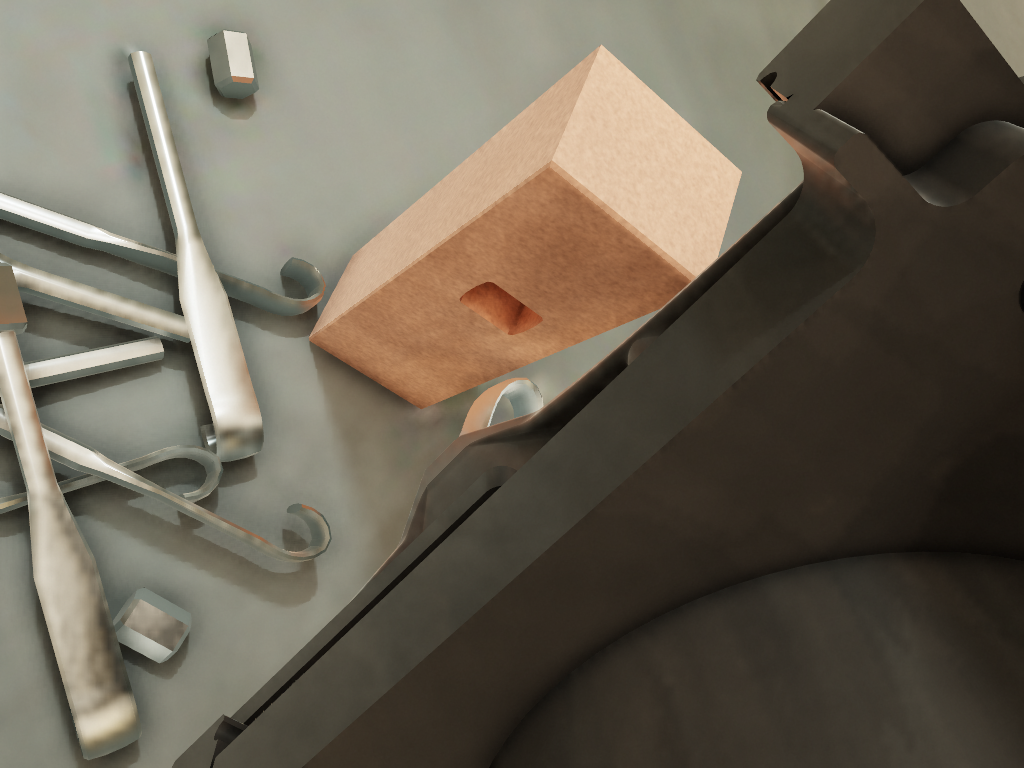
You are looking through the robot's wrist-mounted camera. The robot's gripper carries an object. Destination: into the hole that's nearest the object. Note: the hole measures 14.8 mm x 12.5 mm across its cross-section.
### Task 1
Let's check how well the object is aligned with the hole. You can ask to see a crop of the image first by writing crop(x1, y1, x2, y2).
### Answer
crop(380, 240, 640, 500)
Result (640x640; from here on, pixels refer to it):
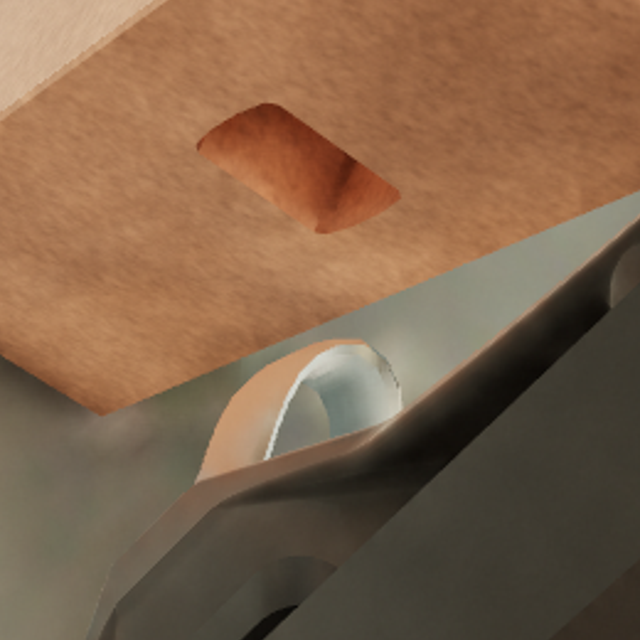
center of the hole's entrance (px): [297, 171]
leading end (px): [345, 359]
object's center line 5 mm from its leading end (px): [324, 404]
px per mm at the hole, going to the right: 12.3
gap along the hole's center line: 5.5 mm
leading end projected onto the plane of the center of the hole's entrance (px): [365, 307]
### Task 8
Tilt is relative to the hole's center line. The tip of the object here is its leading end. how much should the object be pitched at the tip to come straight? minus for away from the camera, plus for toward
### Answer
+3°
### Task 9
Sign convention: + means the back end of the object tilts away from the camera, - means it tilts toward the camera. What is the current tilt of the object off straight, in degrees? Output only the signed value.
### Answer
-3
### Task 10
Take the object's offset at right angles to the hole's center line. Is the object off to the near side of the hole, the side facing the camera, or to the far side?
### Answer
far
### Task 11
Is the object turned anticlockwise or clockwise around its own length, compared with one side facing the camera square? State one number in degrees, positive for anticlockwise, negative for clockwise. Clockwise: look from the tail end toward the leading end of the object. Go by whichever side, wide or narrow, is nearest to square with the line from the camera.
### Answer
-24
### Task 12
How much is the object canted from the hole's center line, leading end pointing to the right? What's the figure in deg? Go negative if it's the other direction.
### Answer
3
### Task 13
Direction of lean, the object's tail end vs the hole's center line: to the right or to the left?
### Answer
left
